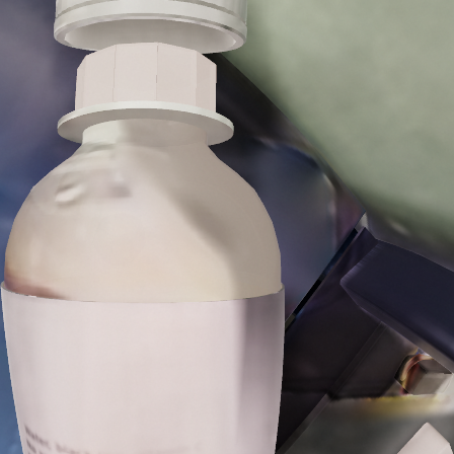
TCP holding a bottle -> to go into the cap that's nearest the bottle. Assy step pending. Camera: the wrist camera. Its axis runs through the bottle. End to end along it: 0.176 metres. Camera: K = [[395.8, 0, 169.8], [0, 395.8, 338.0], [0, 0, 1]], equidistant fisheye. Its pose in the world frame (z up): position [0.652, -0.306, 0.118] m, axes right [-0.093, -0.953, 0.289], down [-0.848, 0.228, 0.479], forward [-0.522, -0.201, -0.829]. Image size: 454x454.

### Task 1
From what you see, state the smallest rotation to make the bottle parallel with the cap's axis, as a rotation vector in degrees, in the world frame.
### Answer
[-2, -14, 3]
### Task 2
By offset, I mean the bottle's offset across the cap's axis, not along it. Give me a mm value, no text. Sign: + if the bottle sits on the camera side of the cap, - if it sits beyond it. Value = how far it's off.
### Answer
-14
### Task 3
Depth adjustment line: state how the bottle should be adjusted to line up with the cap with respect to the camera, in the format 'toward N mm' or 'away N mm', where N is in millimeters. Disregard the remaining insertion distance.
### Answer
toward 14 mm
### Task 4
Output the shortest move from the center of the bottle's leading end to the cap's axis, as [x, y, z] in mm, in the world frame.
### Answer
[0.0, 3.0, 13.9]
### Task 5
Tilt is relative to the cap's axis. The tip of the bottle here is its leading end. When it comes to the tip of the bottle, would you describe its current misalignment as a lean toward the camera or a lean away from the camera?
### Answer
Away
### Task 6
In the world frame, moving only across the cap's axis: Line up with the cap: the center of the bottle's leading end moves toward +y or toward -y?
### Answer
+y
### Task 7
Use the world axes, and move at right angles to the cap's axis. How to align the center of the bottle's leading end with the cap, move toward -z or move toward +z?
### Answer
+z
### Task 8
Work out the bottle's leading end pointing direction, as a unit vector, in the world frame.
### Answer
[0.96, -0.19, -0.22]
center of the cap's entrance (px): (150, 39)
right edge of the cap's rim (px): (234, 45)
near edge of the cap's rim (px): (151, 18)
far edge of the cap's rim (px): (149, 52)
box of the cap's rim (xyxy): [66, 18, 235, 53]
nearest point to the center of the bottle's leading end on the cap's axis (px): (149, 62)
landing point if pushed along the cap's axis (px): (148, 50)
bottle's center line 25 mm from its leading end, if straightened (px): (144, 168)
